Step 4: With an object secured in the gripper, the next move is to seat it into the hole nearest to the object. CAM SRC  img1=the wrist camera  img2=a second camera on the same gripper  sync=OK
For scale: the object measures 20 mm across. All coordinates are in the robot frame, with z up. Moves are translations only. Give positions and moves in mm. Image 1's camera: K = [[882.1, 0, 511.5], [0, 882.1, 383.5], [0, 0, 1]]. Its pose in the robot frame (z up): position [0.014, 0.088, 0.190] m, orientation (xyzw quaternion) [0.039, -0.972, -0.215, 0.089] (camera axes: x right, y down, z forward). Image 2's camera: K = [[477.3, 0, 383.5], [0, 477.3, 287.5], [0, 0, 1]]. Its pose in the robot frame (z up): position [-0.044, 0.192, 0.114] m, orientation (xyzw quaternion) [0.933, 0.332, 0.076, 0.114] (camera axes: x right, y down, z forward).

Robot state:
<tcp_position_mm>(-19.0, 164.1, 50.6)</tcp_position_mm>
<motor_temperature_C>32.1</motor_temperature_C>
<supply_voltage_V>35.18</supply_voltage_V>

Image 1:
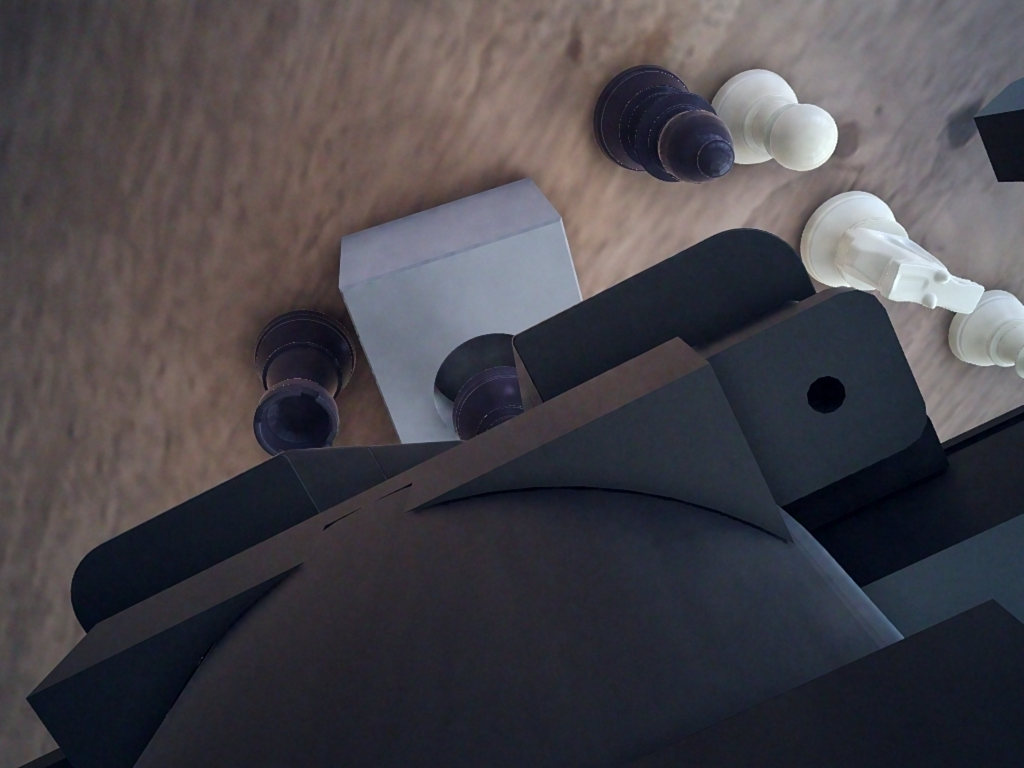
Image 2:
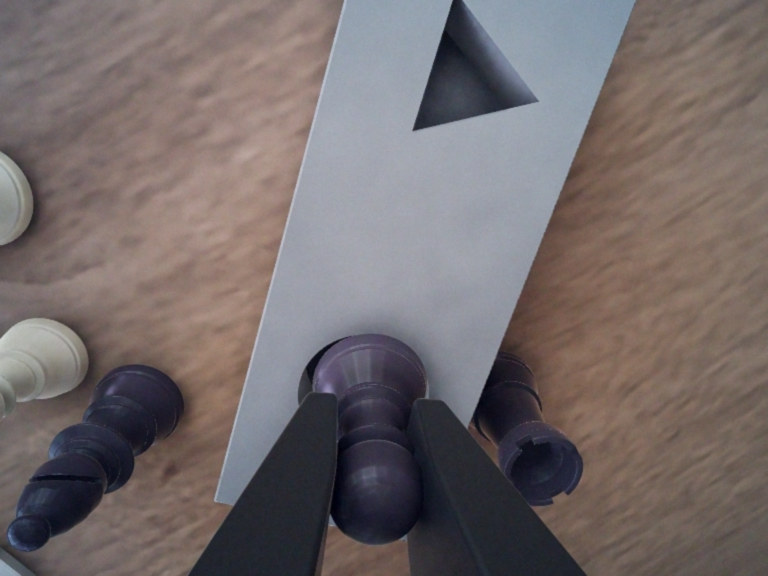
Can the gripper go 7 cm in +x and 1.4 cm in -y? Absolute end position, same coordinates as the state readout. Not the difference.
(51.0, 150.1, 50.6)
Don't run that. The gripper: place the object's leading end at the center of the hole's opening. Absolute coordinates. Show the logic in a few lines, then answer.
Now at (-19.0, 164.1, 50.6)
Move by (1.6, -3.6, -3.1)
x: -19.0 + 1.6 = -17.4
y: 164.1 - 3.6 = 160.5
z: 50.6 - 3.1 = 47.5
Answer: (-17.4, 160.5, 47.5)
